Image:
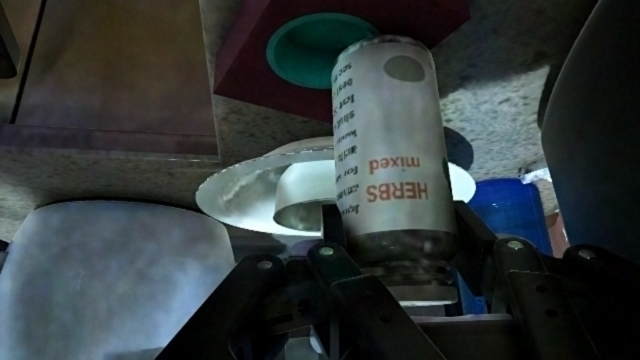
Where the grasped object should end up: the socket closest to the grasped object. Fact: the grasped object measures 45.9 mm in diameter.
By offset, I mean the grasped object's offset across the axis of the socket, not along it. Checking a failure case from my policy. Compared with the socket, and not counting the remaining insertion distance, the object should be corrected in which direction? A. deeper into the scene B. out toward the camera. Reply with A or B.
B
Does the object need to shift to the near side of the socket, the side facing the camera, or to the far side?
near
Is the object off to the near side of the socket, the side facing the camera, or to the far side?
far
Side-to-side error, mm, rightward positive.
24.7 mm
